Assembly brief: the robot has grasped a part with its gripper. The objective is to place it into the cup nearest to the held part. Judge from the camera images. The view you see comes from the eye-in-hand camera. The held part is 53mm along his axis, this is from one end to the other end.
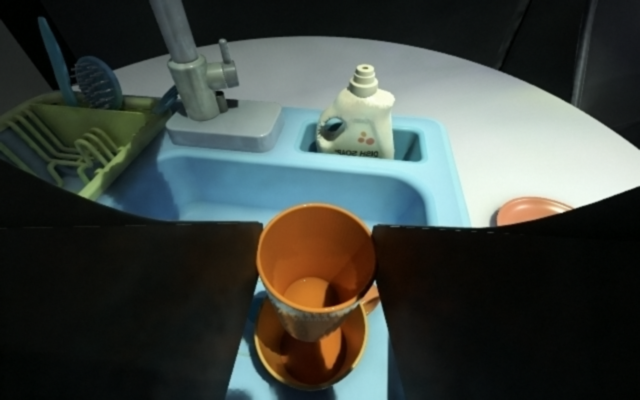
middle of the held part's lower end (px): [311, 307]
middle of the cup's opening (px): [311, 322]
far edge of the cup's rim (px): [306, 274]
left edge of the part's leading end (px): [278, 311]
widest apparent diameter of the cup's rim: 112 px
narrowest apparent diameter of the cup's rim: 106 px
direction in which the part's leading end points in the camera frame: [-0.07, 0.65, 0.76]
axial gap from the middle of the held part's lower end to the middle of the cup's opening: 18.2 mm
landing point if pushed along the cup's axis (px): [312, 321]

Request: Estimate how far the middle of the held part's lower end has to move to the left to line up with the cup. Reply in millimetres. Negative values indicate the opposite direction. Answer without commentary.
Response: 0.7

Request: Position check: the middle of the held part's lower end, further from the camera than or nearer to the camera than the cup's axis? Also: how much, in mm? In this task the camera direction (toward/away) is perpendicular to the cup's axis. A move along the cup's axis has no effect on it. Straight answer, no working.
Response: 0.4 mm further

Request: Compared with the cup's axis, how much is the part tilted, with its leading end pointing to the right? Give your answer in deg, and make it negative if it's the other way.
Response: -4.5

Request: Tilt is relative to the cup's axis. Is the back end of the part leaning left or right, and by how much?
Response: Right, 4.5°

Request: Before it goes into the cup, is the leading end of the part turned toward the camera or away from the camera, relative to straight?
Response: away

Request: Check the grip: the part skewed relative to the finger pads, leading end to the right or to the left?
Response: left
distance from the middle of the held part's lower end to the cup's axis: 0.8 mm
